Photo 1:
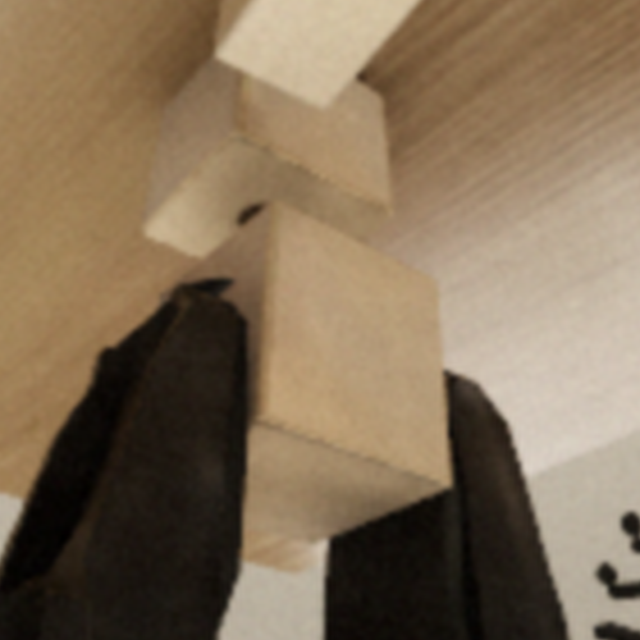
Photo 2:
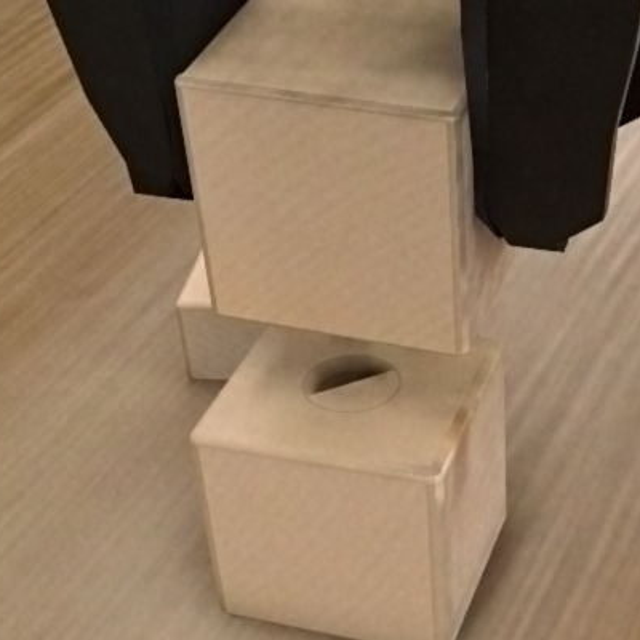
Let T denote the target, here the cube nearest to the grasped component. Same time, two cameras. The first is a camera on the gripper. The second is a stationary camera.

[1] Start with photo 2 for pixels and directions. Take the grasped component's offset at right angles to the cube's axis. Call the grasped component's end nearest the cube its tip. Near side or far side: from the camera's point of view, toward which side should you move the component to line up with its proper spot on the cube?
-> Near side
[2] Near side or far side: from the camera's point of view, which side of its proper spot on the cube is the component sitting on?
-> Far side
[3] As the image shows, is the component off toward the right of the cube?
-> Yes
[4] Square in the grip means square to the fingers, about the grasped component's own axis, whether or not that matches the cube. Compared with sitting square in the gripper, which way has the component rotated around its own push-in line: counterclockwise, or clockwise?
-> It has rotated clockwise, by 2 degrees.
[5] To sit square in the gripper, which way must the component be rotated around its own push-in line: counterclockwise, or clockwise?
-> It must be rotated counterclockwise, by 2 degrees.
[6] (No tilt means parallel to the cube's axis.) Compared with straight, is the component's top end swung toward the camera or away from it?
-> The top end is swung toward the camera.
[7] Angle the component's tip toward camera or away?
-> toward
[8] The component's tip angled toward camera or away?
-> away
